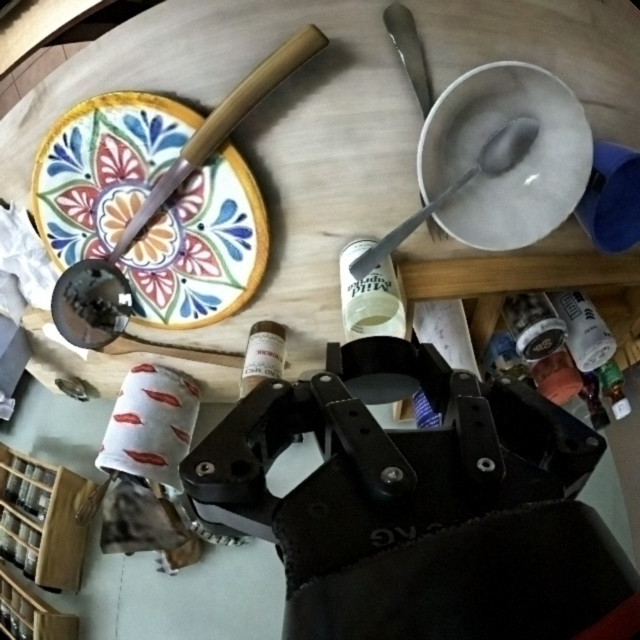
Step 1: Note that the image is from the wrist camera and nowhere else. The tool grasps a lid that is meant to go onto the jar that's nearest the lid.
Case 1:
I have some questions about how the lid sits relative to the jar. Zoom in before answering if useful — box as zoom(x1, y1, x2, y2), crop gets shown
zoom(280, 220, 470, 410)
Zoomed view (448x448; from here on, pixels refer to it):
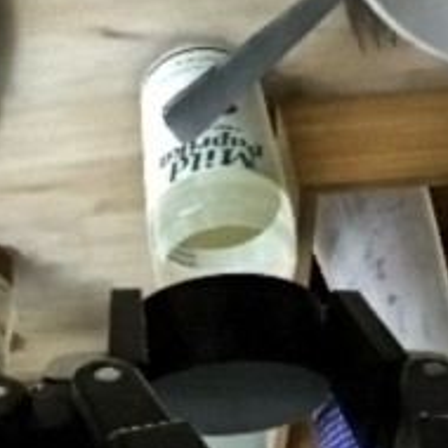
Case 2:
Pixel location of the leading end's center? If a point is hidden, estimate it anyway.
(225, 324)
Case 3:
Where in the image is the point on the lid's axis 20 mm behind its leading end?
(230, 399)
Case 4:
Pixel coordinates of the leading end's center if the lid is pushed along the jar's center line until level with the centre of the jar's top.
(211, 216)
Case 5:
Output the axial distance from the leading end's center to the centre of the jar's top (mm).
37.0 mm
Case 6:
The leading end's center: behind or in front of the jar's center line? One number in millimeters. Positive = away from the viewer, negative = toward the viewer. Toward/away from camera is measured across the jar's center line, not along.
-24.9
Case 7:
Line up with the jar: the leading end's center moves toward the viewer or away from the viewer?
Away
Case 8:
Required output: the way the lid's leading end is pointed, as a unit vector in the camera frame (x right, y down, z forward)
[0.02, -0.82, 0.57]
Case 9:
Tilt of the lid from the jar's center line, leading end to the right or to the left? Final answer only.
Right
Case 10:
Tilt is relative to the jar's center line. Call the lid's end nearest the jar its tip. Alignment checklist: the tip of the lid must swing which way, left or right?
left
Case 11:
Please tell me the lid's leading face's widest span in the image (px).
198 px
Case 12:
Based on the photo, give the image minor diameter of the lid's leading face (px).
91 px
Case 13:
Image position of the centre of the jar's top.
(226, 271)
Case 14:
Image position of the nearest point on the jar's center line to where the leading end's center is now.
(239, 374)
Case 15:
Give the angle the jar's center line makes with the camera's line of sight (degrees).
51°
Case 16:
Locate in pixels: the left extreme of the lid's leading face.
(127, 333)
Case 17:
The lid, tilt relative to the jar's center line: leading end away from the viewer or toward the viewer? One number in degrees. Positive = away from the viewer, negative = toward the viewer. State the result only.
-7
